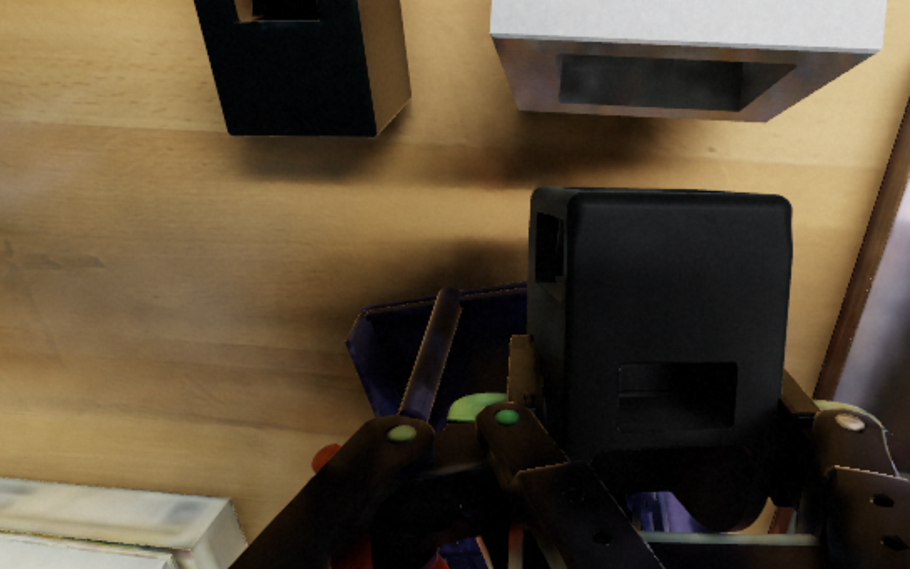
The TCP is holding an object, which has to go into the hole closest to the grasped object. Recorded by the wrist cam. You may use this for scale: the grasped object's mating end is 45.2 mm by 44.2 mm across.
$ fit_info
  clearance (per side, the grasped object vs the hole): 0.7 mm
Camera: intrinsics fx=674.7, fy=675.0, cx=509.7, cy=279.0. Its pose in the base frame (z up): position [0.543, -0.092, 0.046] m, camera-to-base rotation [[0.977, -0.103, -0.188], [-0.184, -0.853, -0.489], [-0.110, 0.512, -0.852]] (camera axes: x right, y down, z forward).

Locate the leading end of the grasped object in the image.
(647, 189)

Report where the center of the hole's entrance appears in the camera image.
(659, 86)

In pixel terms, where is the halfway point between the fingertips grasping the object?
(630, 367)

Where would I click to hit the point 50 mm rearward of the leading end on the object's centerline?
(636, 408)

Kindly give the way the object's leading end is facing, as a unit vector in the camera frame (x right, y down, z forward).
[0.02, -0.99, -0.16]

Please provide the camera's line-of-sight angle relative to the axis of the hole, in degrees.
77°

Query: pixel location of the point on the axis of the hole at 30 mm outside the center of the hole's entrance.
(649, 219)

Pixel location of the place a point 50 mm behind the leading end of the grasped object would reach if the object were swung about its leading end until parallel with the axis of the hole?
(630, 415)

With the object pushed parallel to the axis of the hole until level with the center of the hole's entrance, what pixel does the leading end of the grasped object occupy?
(656, 78)

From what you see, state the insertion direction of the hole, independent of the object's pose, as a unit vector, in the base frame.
[0.18, 0.86, -0.47]

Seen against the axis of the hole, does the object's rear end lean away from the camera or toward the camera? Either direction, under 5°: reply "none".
Away

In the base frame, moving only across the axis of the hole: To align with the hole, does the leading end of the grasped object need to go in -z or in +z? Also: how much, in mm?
-z, 6.0 mm

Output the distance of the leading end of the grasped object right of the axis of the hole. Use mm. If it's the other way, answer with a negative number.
-0.8

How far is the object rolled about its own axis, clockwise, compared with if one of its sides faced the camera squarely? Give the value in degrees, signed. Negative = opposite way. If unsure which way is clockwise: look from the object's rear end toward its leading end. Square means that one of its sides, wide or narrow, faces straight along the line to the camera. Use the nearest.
20

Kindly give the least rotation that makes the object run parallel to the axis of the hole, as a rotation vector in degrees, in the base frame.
[-6, 0, -2]

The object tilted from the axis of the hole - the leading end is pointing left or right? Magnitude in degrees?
Left, 1°

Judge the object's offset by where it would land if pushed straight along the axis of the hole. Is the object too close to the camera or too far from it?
Too close

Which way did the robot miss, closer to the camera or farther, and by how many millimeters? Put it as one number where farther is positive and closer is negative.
-7.0 mm

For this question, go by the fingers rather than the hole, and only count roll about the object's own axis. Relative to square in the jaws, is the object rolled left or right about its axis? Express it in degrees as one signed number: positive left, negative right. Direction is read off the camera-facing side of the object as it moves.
-8

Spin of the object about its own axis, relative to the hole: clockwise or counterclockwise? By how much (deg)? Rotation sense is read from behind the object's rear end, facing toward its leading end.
Clockwise, 13°

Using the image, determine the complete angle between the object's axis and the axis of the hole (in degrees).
6°

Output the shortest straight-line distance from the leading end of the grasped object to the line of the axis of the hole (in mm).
7.0 mm
